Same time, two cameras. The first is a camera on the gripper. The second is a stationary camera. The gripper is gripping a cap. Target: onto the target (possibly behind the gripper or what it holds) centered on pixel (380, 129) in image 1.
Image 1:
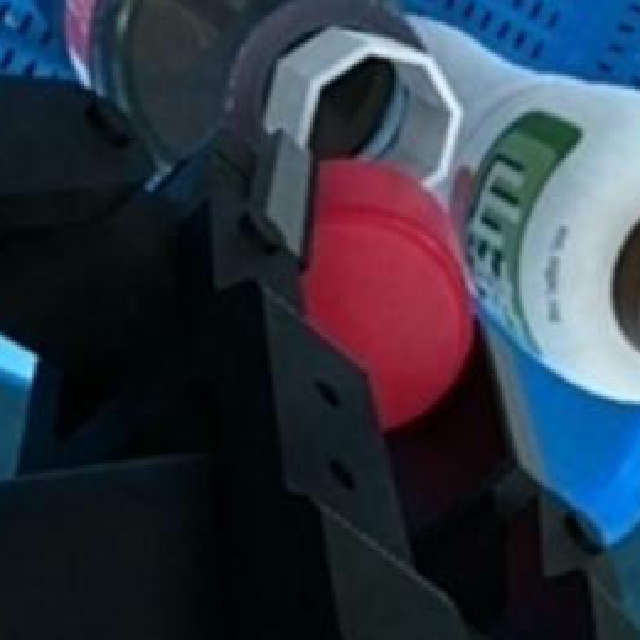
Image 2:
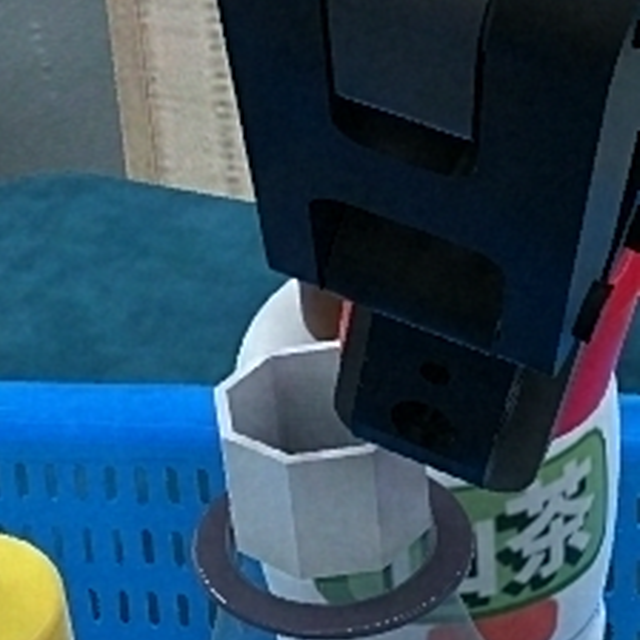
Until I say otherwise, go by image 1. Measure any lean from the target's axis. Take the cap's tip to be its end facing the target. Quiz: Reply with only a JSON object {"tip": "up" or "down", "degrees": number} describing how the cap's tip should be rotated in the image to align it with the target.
{"tip": "down", "degrees": 4}

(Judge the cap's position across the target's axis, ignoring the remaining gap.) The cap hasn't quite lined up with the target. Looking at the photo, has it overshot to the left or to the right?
It has overshot to the left.

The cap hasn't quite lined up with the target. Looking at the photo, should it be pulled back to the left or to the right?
It should be pulled back to the right.

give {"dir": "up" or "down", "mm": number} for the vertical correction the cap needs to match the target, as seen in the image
{"dir": "up", "mm": 17.0}

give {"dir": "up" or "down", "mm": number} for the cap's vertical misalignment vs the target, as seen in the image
{"dir": "down", "mm": 17.0}

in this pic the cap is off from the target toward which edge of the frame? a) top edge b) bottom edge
b

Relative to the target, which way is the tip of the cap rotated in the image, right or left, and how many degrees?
Right, 17 degrees

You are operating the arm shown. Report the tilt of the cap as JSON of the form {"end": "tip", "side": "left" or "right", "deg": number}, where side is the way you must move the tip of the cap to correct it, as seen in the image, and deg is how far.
{"end": "tip", "side": "left", "deg": 17}

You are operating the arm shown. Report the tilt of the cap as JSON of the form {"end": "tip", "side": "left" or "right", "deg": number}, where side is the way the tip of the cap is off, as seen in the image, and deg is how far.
{"end": "tip", "side": "right", "deg": 17}
